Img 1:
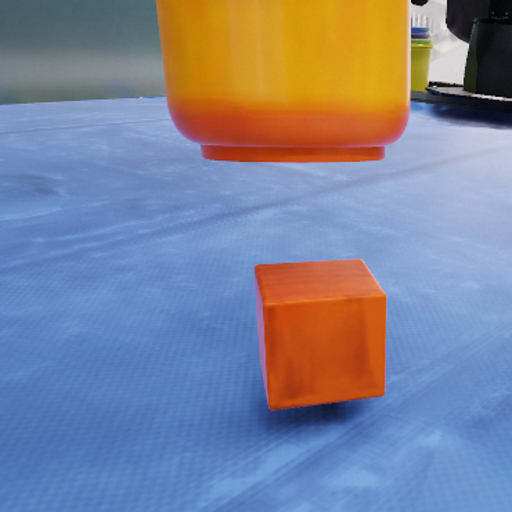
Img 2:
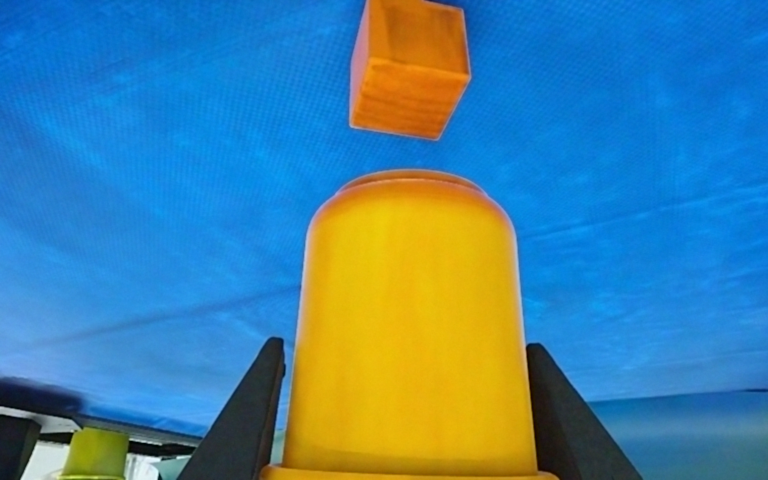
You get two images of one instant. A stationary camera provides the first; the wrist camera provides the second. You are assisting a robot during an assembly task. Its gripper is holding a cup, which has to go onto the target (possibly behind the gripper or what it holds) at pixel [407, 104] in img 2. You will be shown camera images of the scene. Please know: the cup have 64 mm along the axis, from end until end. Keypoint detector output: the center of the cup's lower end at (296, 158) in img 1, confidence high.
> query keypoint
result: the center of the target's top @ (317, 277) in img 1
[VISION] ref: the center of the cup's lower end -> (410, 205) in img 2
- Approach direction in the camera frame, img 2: [-0.01, -0.88, 0.47]

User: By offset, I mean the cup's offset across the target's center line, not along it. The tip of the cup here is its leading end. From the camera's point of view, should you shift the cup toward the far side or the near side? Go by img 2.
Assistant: The near side

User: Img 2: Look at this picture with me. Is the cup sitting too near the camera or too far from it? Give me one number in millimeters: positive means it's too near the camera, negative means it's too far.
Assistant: -8.9 mm
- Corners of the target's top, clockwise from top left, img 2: (368, 58), (473, 77), (438, 142), (348, 128)
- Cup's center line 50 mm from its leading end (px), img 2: (408, 419)
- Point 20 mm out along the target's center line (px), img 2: (409, 168)

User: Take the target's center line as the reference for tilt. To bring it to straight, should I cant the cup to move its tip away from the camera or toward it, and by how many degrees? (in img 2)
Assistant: Tip away from the camera, 7°

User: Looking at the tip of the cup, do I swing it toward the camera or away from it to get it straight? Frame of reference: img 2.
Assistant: Away

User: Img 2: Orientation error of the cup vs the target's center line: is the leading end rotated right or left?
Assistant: Right

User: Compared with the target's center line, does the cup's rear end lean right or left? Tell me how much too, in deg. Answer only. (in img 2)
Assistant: Left, 3°
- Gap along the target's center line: 24.8 mm
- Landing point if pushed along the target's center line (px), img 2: (407, 127)
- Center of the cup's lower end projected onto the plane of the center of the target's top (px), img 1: (300, 266)

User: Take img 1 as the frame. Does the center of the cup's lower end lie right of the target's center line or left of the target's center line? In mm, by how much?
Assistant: Left, 3.7 mm
